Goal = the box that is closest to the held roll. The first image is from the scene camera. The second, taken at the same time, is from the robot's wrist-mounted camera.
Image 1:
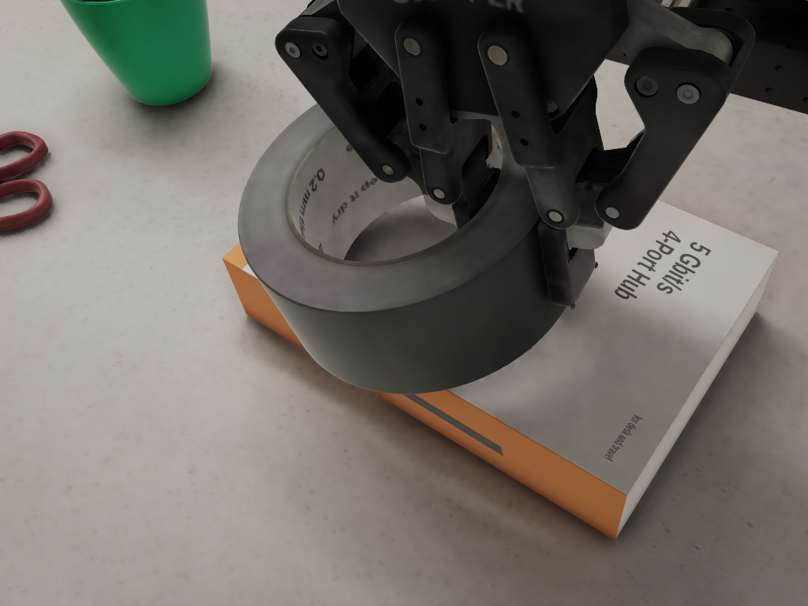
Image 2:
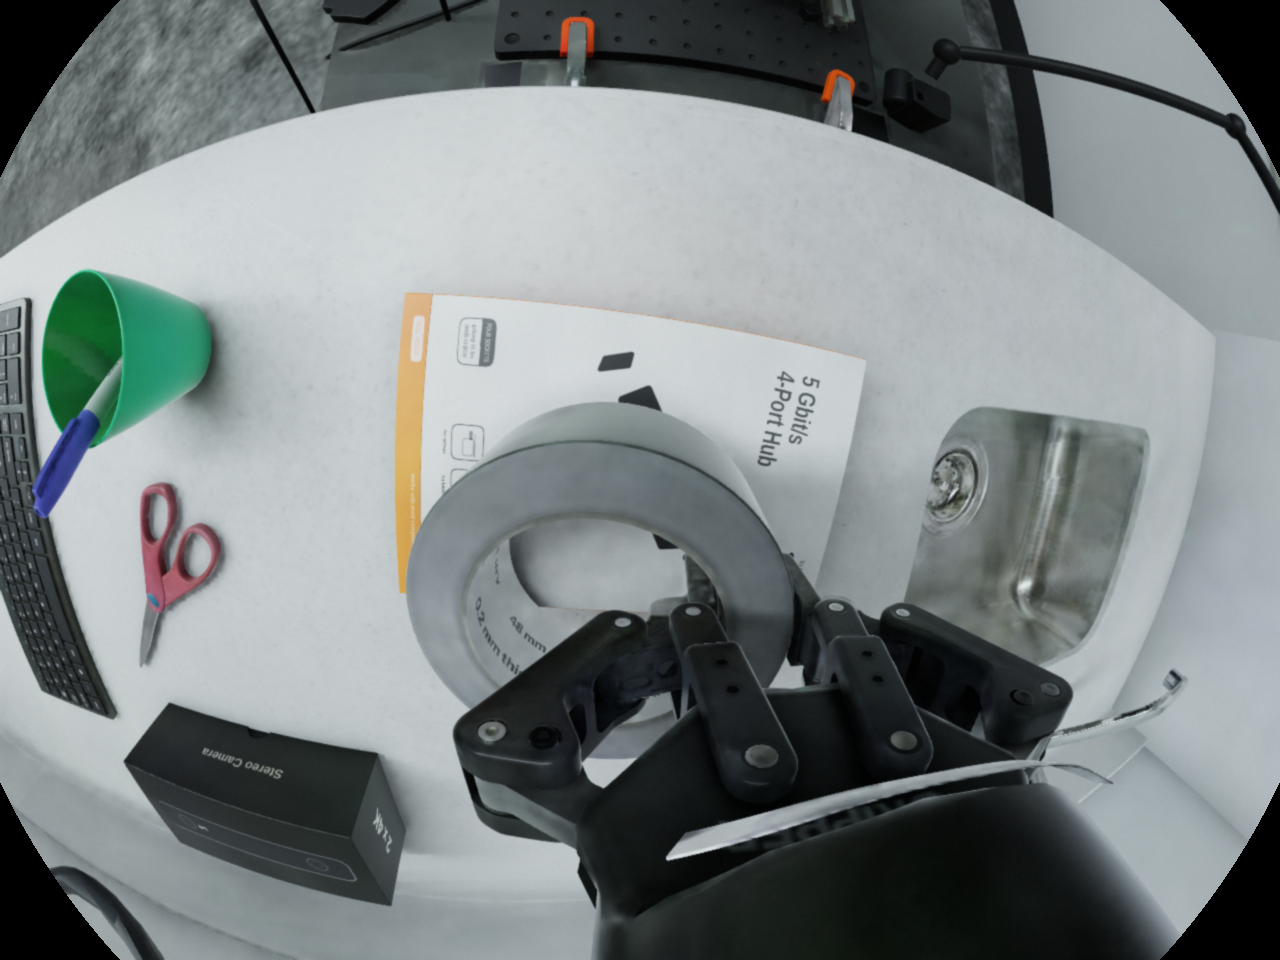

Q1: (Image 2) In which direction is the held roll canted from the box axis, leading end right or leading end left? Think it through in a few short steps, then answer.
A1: Leading end at [607, 555]
30 mm back along its center line: [599, 600]
If it were straight, that would be at [616, 595]
The difference has a component of 17.7 px left
At about 3.09 px/mm, that's 17.7 / 3.09 = 5.7 mm
Its rear end leans asin(5.7 / 30) = 11° that way, so its leading end points right
Answer: right
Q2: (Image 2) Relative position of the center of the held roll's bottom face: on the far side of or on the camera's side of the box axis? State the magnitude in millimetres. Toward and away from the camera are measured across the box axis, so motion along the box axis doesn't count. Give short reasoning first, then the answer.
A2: Image 2: leading end at [607, 555], box at [633, 475]
Image 1: leading end at [431, 264], box at [490, 254]
Let g be the gap along the axis, d the offset away from image 2's camera, and s the offset to the right in image 2
s ≈ -19.7 mm
In image 2 it looks 22.2 mm out along the axis: 0.31 g + 0.94 d + 0.16 s = 22.2
In image 1 it looks -2.7 mm out along the axis: 0.62 g - 0.77 d - 0.13 s = -2.7
Solving: g = 17.7 mm, d = 21.1 mm
Answer: far side, 21.1 mm
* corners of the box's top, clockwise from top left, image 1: [220, 258], [396, 87], [781, 250], [627, 497]
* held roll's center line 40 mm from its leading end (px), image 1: [401, 194]
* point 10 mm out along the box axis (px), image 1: [490, 239]
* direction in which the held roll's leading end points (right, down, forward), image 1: [0.29, 0.58, 0.76]
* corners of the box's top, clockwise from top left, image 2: [404, 291], [867, 358], [807, 613], [398, 593]
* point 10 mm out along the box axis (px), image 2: [637, 482]
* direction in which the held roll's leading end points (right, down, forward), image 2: [0.03, -0.34, 0.94]
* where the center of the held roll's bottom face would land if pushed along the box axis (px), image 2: [603, 537]
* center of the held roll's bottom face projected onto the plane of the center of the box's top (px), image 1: [434, 290]
